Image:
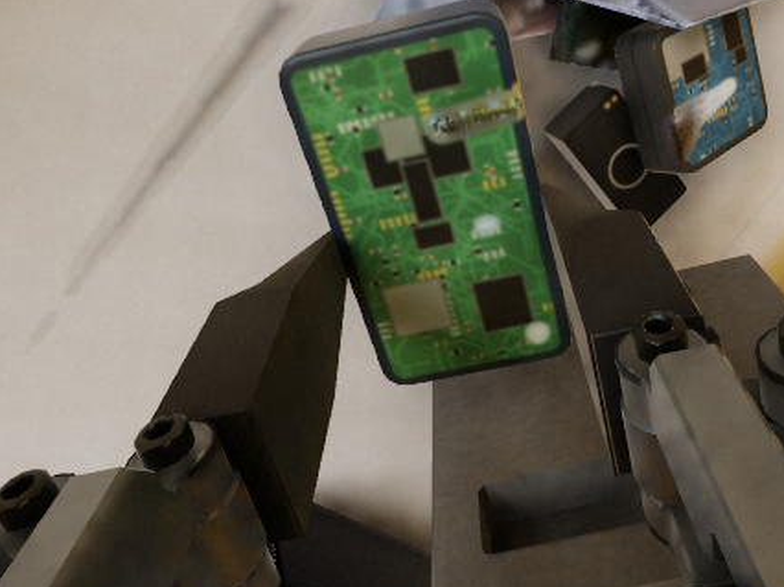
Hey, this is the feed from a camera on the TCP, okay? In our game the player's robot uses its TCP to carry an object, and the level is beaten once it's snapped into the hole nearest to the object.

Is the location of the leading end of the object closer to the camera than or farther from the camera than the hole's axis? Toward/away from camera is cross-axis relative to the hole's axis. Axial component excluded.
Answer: Farther
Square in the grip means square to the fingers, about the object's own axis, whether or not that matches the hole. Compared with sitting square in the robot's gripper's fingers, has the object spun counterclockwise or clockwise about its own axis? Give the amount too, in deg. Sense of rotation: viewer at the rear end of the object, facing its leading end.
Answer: 1.7 degrees clockwise
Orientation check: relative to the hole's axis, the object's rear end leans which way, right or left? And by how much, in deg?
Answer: 0.3 degrees right
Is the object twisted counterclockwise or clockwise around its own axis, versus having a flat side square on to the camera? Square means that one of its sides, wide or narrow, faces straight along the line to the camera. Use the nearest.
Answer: Clockwise
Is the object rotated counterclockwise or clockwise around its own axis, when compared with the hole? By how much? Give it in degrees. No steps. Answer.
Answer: 2.5 degrees clockwise
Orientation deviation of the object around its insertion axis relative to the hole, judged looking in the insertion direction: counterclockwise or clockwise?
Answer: clockwise
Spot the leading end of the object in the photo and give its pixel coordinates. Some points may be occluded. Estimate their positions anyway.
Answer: (480, 351)
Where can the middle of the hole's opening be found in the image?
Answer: (583, 496)
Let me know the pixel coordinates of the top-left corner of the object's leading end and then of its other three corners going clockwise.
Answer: (400, 345), (560, 314), (569, 357), (394, 391)
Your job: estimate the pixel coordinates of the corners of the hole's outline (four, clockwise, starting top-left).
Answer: (477, 485), (674, 442), (703, 509), (482, 556)
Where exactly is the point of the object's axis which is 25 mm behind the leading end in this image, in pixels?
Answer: (452, 253)
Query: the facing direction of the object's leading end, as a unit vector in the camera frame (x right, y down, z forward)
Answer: [0.23, 0.89, 0.39]
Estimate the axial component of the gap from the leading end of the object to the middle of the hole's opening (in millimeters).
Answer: 21
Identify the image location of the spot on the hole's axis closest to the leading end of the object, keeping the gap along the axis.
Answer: (563, 415)
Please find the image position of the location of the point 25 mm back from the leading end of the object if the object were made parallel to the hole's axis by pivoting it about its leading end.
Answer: (451, 253)
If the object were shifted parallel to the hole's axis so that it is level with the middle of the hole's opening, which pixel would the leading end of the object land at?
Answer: (501, 425)
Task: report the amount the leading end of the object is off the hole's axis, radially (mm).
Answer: 27
